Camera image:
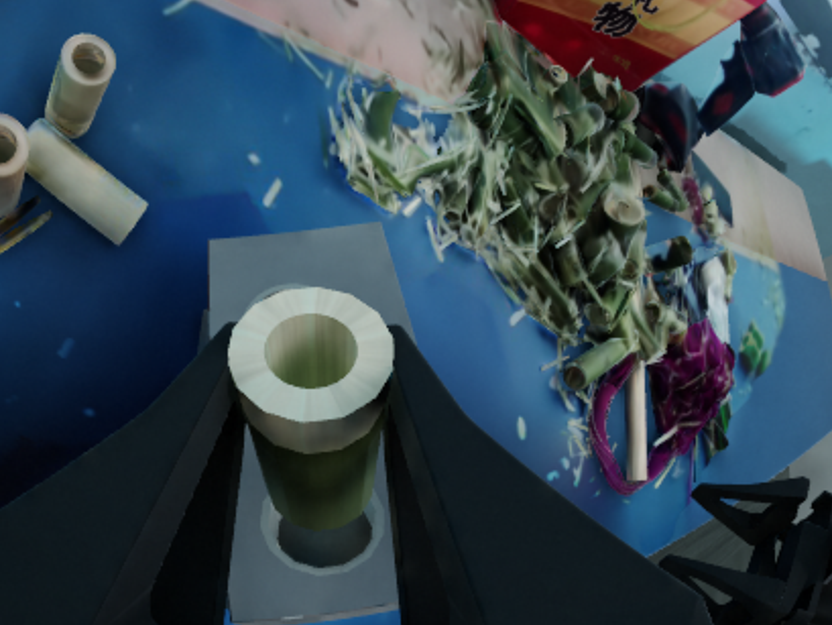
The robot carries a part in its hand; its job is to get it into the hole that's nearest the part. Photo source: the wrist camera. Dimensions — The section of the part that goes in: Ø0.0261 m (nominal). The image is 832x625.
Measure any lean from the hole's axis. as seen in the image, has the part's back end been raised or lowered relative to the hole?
it's been raised.
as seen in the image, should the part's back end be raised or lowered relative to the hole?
it should be lowered.
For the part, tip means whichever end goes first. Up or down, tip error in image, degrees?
Down 4.4°
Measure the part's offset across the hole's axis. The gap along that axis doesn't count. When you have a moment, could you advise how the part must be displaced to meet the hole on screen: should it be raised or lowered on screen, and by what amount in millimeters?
Lowered, 2.1 mm
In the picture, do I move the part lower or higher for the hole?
Move it lower in the picture.
